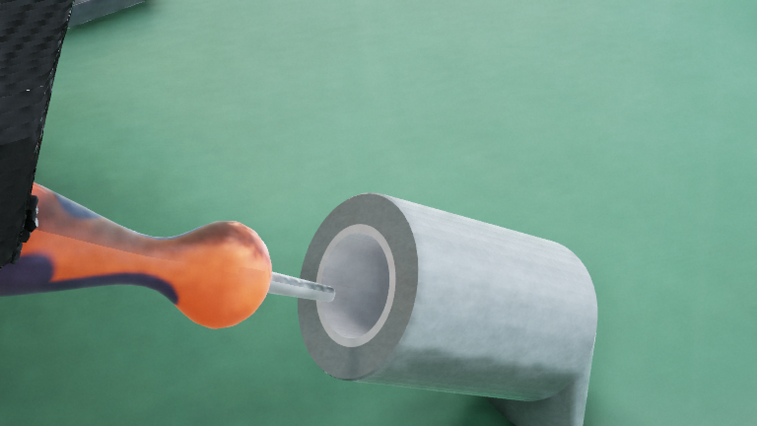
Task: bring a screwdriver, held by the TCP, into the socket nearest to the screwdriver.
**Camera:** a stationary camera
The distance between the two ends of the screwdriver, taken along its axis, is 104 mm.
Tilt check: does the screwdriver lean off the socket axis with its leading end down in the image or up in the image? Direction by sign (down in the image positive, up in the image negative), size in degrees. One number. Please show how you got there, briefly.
Leading end at [331, 294]
50 mm back along its center line: [86, 252]
If it were straight, that would be at [89, 250]
The difference has a component of 2.8 px down in the image
At about 6.27 px/mm, that's 2.8 / 6.27 = 0.4 mm
Its rear end leans asin(0.4 / 50) = 0° that way
Answer: 0

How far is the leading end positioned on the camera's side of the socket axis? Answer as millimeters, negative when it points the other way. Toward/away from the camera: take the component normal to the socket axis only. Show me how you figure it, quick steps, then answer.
Leading end at [331, 294], socket at [353, 284]
Gap along the axis ≈ 6.1 mm
Pushed straight in, it lands at [356, 299]
Its miss has a component of 5.1 px closer to the camera
Scale that way ≈ 3.2 px/mm
Offset = 5.1 / 3.2 = 1.6 mm
Answer: +1.6

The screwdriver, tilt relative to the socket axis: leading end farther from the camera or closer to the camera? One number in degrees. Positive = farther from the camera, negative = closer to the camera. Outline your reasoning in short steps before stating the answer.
If it were straight, the screwdriver would be seen about 52° from end-on
It's seen about 53° from end-on
Its rear end leans 53 - 52 = 1° farther from the camera, so its leading end points closer to the camera
Answer: -1
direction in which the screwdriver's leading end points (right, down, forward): [0.76, 0.19, 0.63]
